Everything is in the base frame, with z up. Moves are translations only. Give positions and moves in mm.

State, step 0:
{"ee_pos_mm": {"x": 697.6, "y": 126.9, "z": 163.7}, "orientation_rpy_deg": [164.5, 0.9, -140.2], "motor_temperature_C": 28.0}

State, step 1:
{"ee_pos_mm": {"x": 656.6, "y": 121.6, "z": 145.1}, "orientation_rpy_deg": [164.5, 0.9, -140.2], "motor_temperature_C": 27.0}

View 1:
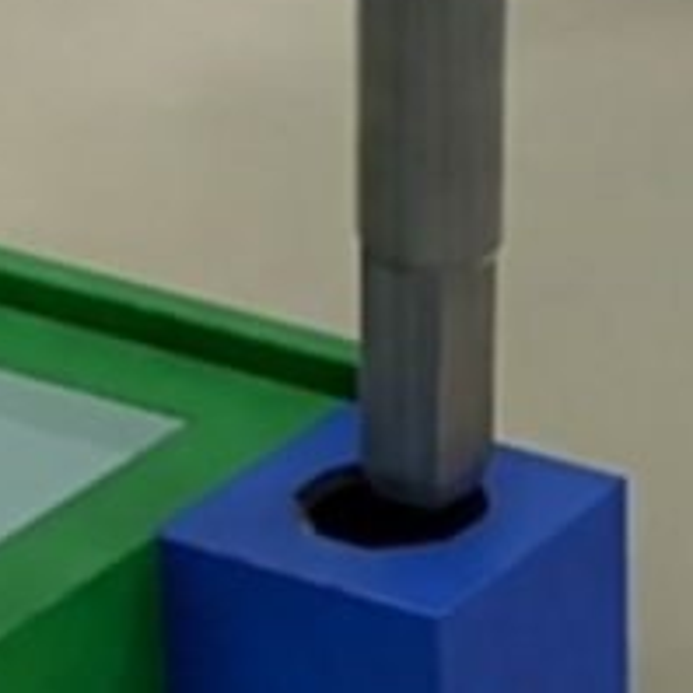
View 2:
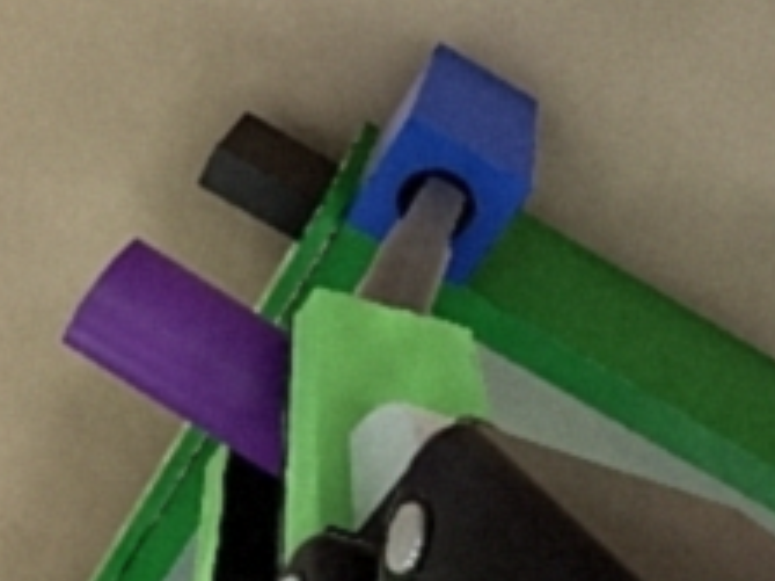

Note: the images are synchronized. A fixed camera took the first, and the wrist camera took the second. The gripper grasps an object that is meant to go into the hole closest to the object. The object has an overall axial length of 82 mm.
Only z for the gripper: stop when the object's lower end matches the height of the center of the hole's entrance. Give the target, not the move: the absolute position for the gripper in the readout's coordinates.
{"x": 656.6, "y": 121.6, "z": 143.6}

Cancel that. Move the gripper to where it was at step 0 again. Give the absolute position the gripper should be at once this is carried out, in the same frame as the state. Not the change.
{"x": 697.6, "y": 126.9, "z": 163.7}
